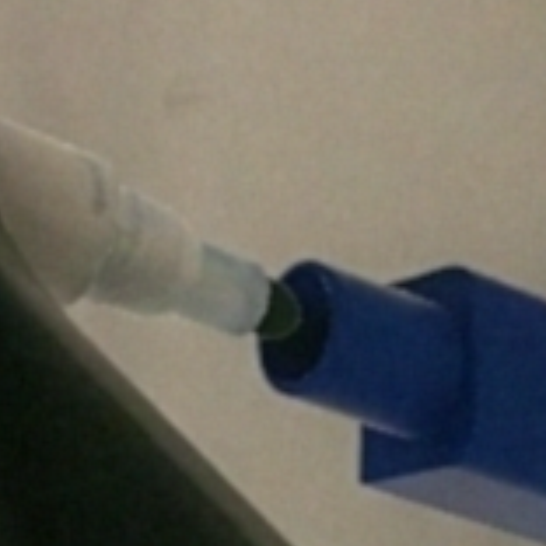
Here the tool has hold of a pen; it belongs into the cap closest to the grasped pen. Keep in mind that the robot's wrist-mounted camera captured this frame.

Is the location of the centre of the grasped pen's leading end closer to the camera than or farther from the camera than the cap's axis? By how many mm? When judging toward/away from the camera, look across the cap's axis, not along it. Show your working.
Leading end at [295, 318], cap at [295, 325]
Gap along the axis ≈ 5.9 mm
Pushed straight in, it lands at [370, 345]
Its miss has a component of 77.6 px closer to the camera
Scale that way ≈ 9.58 px/mm
Offset = 77.6 / 9.58 = 8.1 mm
So: 8.1 mm closer

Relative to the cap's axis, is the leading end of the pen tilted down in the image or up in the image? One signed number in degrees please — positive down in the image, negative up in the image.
+2

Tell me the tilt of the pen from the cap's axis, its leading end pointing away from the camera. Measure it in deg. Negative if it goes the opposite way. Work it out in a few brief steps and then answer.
If it were straight, the pen would be seen about 55° from end-on
It's seen about 59° from end-on
Its rear end leans 59 - 55 = 4° farther from the camera, so its leading end points closer to the camera
So: -4

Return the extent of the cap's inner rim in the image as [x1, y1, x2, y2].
[261, 270, 331, 382]

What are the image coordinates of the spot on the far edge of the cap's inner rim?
[264, 314]

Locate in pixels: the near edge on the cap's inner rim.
[328, 337]

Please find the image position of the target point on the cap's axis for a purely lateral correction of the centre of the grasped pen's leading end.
[223, 299]

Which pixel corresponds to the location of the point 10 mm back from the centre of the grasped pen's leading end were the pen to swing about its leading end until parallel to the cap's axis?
[163, 271]
